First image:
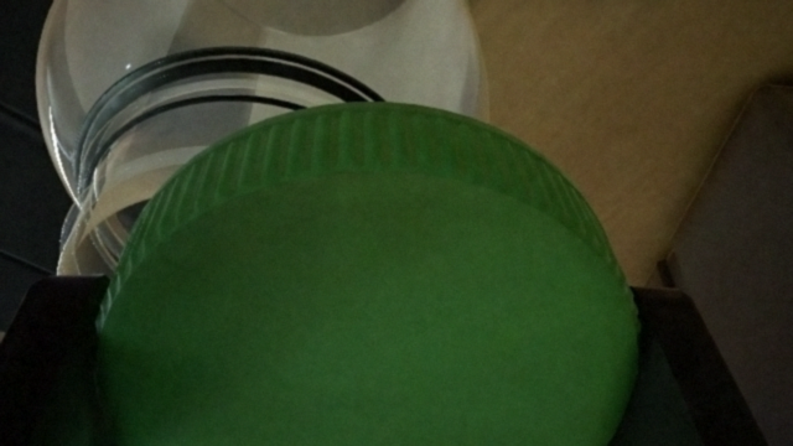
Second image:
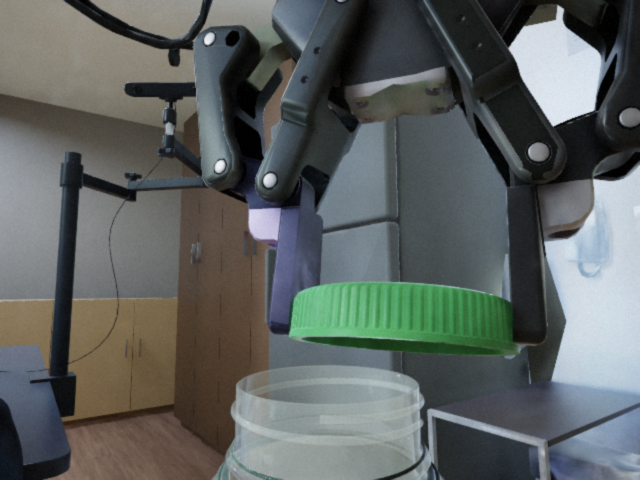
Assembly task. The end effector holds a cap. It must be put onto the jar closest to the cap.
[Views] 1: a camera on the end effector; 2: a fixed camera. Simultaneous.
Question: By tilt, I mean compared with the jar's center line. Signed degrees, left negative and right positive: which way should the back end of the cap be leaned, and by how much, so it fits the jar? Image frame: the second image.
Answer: -4°
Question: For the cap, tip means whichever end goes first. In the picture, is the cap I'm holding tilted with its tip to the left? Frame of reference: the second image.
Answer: Yes
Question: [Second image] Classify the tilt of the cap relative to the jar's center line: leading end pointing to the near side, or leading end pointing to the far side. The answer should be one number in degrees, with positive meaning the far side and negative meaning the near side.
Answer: -10
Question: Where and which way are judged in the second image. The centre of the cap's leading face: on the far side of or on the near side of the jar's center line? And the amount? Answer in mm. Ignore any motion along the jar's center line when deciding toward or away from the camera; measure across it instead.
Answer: 3.0 mm to the far side
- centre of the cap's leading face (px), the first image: (370, 329)
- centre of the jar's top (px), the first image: (240, 313)
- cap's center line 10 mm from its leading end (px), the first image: (372, 391)
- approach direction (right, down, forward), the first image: [-0.03, -0.70, 0.72]
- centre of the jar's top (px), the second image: (327, 380)
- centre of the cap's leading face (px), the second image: (398, 346)
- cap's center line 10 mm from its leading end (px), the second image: (399, 309)
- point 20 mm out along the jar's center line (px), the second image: (326, 304)
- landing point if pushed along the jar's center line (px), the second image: (399, 379)
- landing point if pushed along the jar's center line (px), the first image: (370, 275)
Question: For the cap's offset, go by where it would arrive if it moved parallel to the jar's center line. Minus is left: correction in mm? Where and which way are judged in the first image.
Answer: -16.8 mm
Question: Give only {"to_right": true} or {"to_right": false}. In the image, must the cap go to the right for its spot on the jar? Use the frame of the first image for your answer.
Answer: {"to_right": false}
